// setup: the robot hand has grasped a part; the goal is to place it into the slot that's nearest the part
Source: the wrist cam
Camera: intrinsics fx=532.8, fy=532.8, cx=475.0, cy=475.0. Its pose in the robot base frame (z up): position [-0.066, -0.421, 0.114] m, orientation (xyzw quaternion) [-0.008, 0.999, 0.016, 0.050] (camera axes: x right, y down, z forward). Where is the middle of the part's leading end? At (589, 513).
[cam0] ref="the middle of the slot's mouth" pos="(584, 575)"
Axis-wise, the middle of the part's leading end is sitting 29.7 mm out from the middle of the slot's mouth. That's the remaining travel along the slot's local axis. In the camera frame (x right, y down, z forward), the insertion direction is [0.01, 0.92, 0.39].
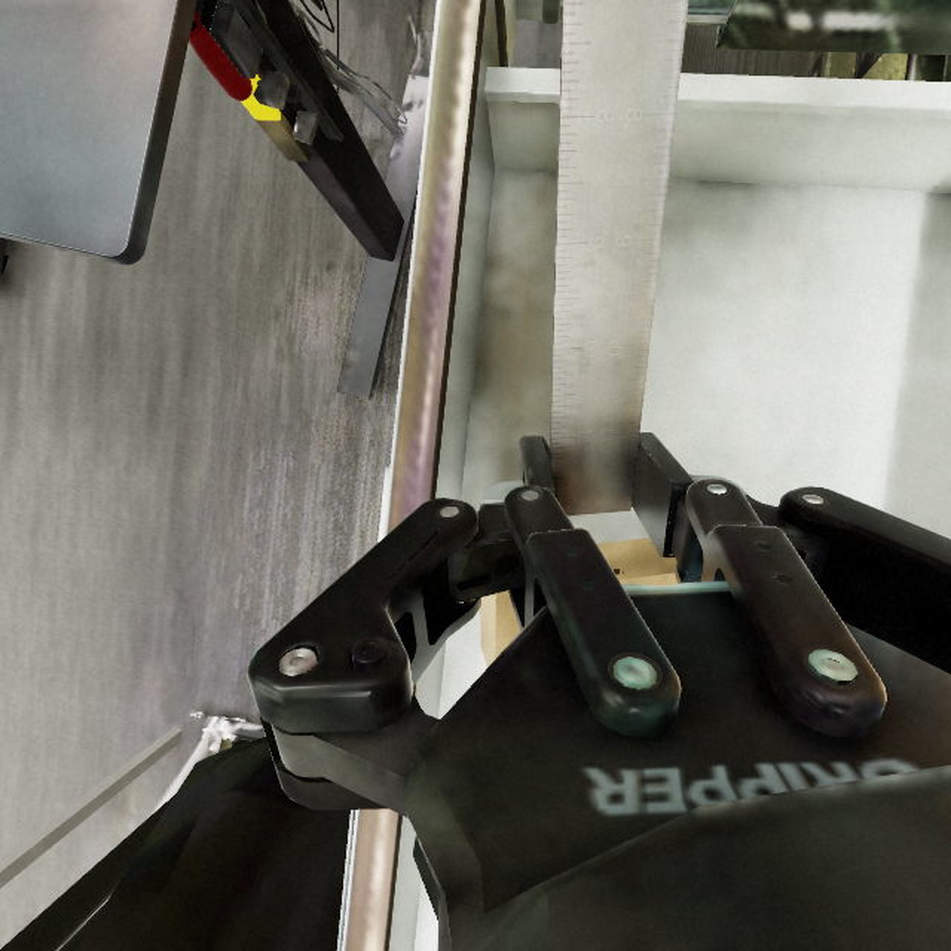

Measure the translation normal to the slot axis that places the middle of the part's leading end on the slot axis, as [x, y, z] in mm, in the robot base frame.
[-1.6, -3.9, -10.0]
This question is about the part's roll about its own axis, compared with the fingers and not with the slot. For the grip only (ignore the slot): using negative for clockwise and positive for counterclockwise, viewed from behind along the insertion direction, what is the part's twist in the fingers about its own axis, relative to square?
5.0°
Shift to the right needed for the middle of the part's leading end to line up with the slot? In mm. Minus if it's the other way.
0.2
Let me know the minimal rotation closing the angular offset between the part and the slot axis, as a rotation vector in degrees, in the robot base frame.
[5, 0, -1]
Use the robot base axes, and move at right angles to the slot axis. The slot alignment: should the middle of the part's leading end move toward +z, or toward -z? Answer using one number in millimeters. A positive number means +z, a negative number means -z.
-10.0
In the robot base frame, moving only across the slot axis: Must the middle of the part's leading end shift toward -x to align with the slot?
yes
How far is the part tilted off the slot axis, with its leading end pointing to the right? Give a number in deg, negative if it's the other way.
0.5
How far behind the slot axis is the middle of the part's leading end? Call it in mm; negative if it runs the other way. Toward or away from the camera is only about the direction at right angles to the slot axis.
-10.8
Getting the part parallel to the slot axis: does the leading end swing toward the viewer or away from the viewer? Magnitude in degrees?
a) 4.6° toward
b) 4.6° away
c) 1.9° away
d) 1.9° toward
a
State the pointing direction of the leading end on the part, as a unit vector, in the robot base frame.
[-0.01, 0.90, -0.44]
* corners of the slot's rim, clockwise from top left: (544, 577), (620, 568), (624, 573), (547, 583)
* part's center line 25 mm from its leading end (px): (594, 439)
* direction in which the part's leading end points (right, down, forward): [0.04, 0.89, 0.46]
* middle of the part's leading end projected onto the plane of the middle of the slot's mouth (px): (582, 593)
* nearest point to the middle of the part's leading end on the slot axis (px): (591, 498)
